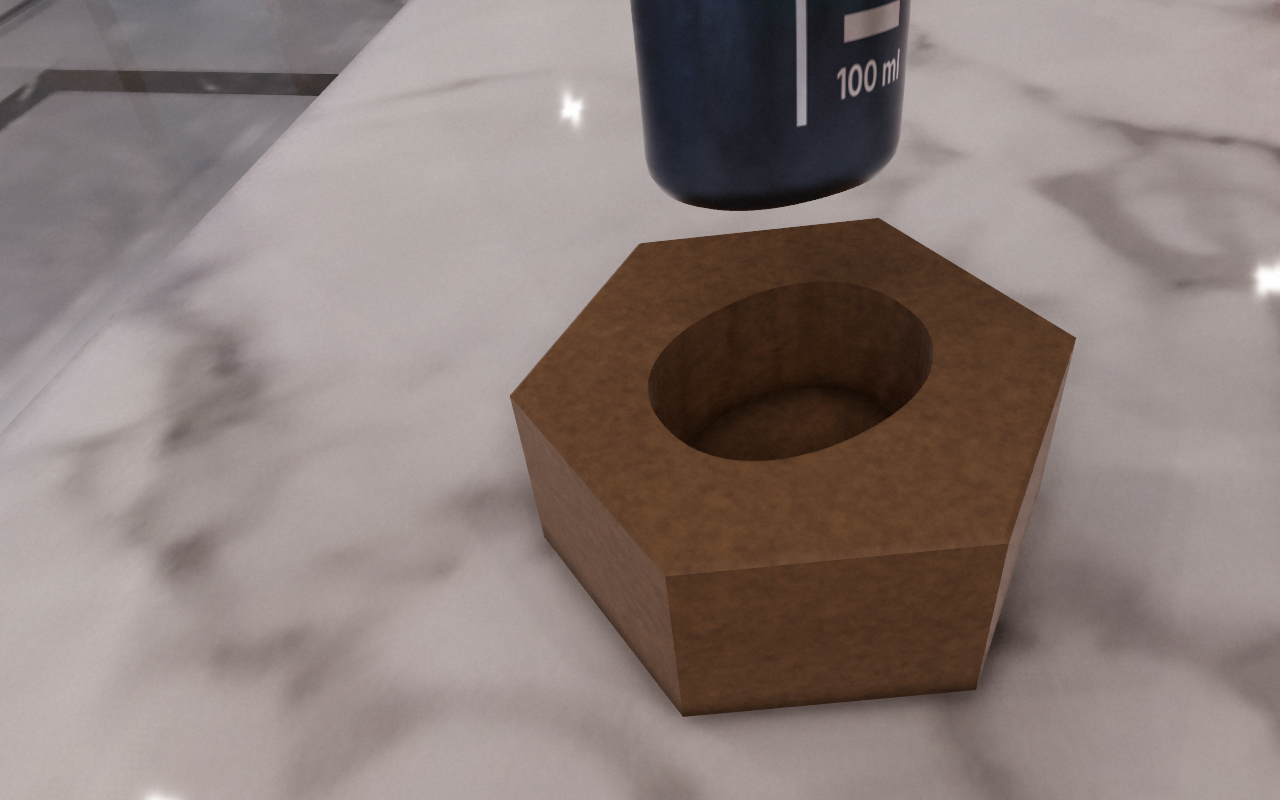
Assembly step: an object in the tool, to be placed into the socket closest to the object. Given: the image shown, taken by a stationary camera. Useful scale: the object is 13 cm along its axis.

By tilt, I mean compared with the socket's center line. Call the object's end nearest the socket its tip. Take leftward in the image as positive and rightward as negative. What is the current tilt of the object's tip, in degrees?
1.5°

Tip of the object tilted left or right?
Left

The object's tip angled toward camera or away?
toward

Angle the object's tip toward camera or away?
away

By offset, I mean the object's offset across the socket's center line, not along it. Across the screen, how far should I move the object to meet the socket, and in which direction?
3 mm to the right

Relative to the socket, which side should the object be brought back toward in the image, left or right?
Right

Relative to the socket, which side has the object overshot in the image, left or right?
Left

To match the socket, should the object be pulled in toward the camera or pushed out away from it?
Pulled in
